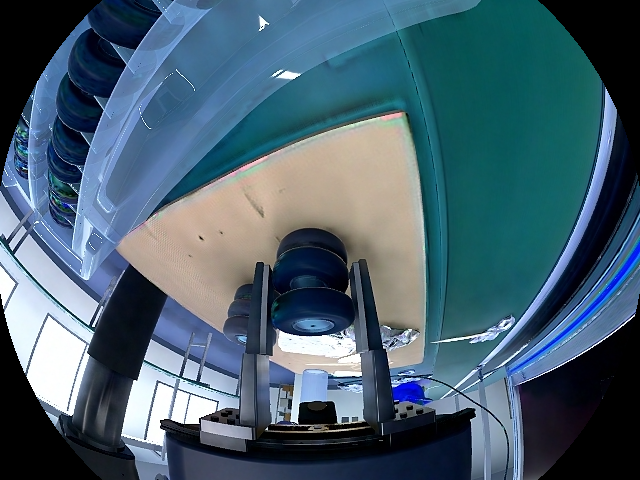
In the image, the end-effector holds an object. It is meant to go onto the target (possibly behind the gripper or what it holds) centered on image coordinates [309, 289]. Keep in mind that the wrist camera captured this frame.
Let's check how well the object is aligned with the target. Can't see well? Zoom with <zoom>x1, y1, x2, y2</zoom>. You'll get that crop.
<zoom>210, 190, 380, 360</zoom>
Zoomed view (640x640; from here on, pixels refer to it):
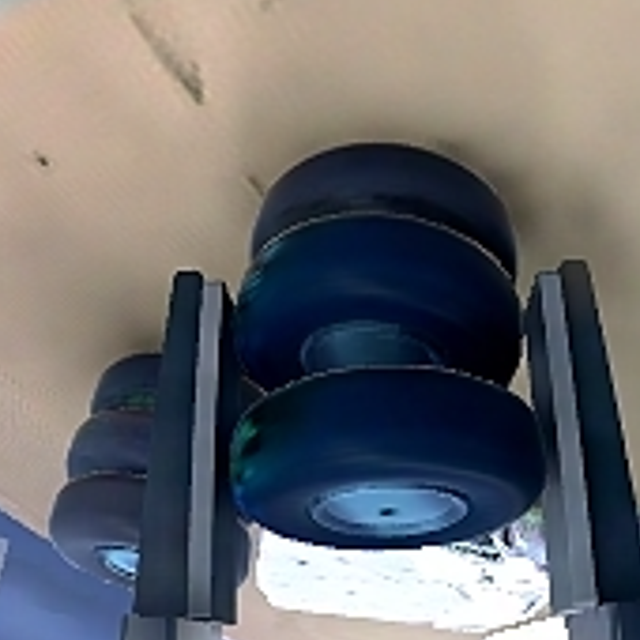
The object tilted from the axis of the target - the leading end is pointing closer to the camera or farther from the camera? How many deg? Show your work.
If it were straight, the object would be seen about 61° from end-on
It's seen about 66° from end-on
Its back end leans 66 - 61 = 5° farther from the camera, so its leading end points closer to the camera
=> Closer, 5 degrees
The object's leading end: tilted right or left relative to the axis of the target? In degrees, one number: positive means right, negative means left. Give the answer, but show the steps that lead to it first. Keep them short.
Leading end at [386, 424]
10 mm back along its center line: [388, 488]
If it were straight, that would be at [380, 486]
The difference has a component of 8.3 px right
At about 7.26 px/mm, that's 8.3 / 7.26 = 1.1 mm
Its back end leans asin(1.1 / 10) = 6° that way, so its leading end points left
=> -6
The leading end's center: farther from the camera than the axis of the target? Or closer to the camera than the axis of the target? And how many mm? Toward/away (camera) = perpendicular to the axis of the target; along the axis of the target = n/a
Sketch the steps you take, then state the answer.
Leading end at [386, 424], target at [373, 375]
Gap along the axis ≈ 7.2 mm
Pushed straight on, it lands at [389, 382]
Its miss has a component of 5.1 px farther from the camera
Scale that way ≈ 3.53 px/mm
Offset = 5.1 / 3.53 = 1.4 mm
=> Farther, 1.4 mm
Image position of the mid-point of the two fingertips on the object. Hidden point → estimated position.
[381, 299]
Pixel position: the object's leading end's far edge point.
[379, 474]
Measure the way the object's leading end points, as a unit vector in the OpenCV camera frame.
[-0.05, -0.76, 0.65]
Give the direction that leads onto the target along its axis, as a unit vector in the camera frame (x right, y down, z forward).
[0.06, -0.71, 0.71]
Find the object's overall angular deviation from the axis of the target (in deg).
8 degrees
